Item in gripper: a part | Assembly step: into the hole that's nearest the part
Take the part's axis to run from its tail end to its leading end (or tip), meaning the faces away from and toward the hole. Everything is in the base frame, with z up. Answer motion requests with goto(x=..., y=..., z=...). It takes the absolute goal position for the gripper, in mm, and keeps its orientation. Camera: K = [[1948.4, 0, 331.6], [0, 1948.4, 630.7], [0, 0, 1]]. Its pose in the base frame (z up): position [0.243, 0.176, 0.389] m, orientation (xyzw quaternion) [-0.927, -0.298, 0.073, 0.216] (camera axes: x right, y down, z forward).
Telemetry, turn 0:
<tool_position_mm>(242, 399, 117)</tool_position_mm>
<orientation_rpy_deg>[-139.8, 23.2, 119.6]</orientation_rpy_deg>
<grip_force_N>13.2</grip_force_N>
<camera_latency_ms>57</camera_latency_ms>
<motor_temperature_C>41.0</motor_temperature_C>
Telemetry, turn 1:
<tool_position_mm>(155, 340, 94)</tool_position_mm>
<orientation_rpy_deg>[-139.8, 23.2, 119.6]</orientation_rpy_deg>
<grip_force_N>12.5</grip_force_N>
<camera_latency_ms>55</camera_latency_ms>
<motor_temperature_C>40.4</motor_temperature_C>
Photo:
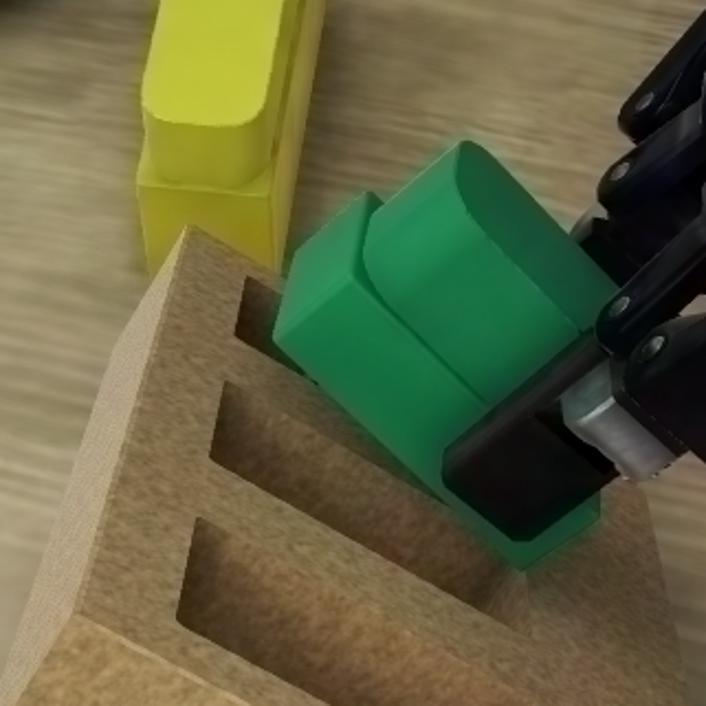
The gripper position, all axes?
(155, 340, 94)
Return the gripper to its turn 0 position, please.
goto(x=242, y=399, z=117)
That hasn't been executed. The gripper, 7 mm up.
goto(x=155, y=340, z=101)
